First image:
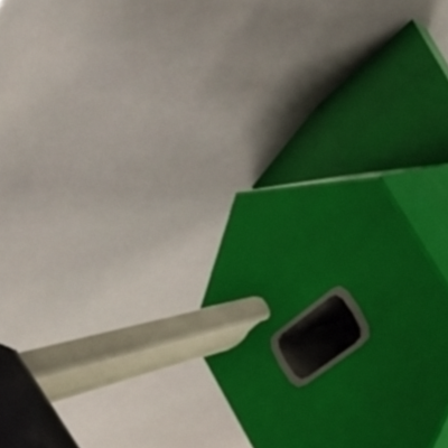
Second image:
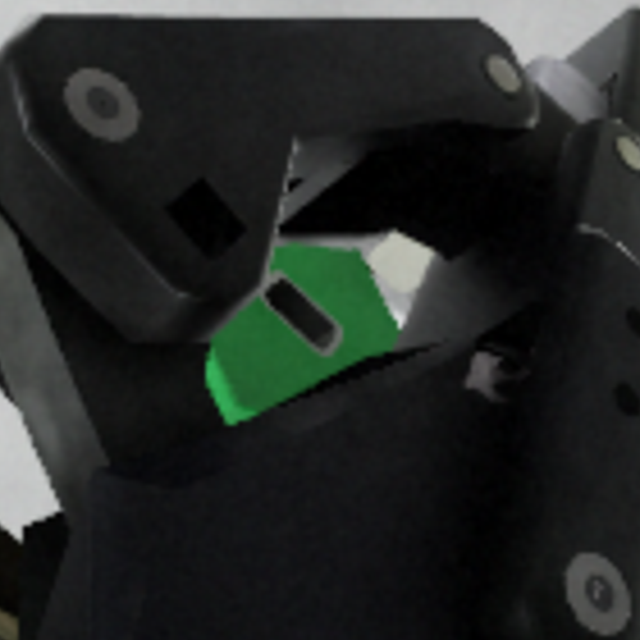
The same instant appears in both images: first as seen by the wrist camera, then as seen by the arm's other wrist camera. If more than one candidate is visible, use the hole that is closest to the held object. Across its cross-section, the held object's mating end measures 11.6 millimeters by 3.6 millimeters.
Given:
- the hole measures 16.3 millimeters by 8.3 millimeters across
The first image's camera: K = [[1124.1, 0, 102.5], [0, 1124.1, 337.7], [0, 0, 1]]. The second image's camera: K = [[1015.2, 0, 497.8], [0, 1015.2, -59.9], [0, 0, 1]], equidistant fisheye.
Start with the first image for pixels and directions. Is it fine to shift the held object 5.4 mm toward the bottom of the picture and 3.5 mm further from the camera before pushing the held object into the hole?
Yes. It's already straight, so go ahead.
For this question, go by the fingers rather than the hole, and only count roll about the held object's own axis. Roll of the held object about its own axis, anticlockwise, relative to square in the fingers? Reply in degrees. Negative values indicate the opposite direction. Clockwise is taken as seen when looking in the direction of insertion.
-5
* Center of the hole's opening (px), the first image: (318, 338)
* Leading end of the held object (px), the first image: (251, 320)
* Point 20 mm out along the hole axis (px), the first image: (236, 363)
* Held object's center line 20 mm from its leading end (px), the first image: (158, 346)
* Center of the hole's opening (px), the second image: (301, 313)
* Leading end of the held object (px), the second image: (384, 275)
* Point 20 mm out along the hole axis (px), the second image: (363, 265)
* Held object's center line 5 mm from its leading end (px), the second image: (401, 263)
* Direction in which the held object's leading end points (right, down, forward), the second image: [-0.68, 0.63, 0.38]
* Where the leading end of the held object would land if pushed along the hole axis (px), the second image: (328, 318)
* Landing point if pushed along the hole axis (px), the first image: (325, 300)
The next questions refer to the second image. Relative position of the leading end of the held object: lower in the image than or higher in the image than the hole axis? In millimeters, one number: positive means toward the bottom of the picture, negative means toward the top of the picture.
3.9
